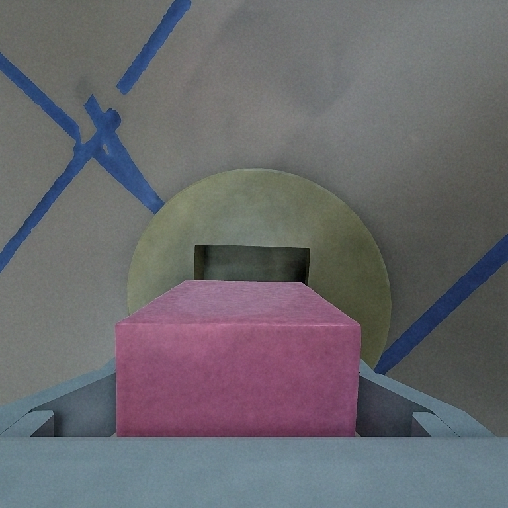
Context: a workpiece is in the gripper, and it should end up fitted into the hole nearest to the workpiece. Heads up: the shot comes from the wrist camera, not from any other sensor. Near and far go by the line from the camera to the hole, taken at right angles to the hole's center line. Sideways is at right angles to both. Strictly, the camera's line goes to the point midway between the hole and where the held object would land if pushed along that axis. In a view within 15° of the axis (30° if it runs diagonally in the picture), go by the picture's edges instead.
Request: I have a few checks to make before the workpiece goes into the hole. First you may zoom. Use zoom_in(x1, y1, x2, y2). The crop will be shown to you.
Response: zoom_in(100, 190, 410, 500)
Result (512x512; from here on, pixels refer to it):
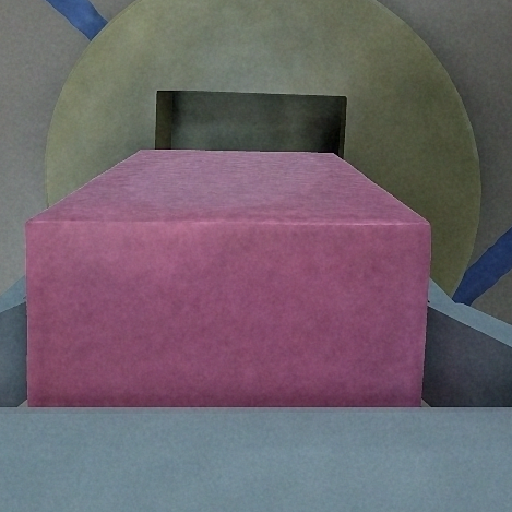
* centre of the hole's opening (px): [244, 188]
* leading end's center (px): [234, 245]
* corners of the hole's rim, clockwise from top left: [155, 89], [346, 96], [337, 291], [151, 271]
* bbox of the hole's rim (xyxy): [151, 89, 346, 291]
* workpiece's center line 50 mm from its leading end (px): [227, 375]
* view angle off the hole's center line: 17.9°
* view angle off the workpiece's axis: 23.9°
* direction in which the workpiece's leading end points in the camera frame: [-0.03, -0.05, 1.00]
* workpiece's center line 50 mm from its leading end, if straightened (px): [179, 371]
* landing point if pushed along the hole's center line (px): [238, 236]
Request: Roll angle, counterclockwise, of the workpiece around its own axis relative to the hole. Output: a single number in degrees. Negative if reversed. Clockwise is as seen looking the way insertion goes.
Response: +0.6
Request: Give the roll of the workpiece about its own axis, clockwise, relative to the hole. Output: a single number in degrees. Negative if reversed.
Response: -0.6
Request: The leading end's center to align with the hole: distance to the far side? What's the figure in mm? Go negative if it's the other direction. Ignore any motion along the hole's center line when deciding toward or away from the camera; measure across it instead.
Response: -15.1
